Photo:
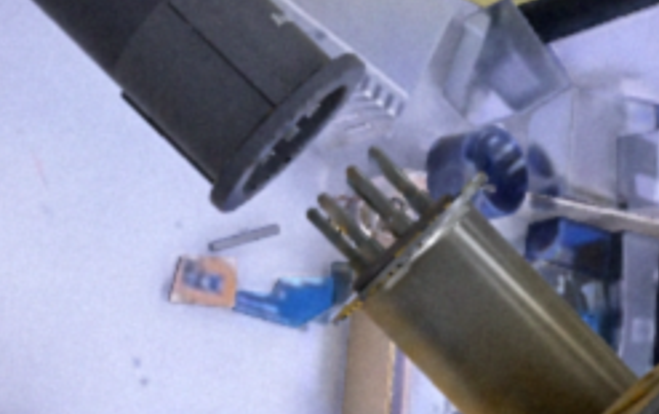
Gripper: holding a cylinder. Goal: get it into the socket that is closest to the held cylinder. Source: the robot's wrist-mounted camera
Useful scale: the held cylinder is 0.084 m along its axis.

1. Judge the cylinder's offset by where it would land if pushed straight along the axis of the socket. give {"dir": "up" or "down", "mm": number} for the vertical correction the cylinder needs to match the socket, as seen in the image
{"dir": "down", "mm": 1}
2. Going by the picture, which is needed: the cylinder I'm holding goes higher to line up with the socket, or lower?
lower
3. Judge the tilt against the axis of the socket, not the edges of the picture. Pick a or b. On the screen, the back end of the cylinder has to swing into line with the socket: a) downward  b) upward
b
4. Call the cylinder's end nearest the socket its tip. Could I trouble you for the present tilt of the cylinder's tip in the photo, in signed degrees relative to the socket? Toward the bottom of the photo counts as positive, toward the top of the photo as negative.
-2°
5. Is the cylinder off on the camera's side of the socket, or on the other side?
the camera's side
